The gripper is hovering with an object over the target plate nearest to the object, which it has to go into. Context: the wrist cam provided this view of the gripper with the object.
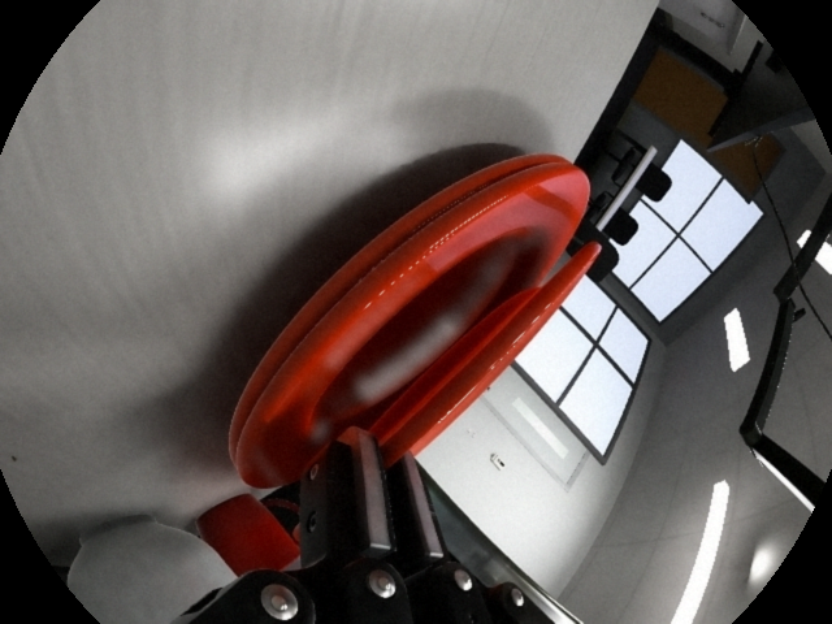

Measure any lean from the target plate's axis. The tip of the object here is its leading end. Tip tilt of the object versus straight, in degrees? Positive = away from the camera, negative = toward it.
+2°
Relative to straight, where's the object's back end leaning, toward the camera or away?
It's leaning toward the camera.
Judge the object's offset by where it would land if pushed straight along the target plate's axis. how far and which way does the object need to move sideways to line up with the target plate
12 mm right
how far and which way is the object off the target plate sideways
12 mm left
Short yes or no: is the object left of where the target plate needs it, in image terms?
Yes
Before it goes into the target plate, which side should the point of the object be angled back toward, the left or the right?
It should be angled back toward the right.
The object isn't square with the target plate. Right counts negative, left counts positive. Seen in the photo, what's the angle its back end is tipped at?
-3°
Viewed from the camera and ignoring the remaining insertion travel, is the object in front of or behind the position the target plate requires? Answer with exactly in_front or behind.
behind
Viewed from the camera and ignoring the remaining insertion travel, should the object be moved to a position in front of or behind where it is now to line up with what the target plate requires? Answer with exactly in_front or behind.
in_front
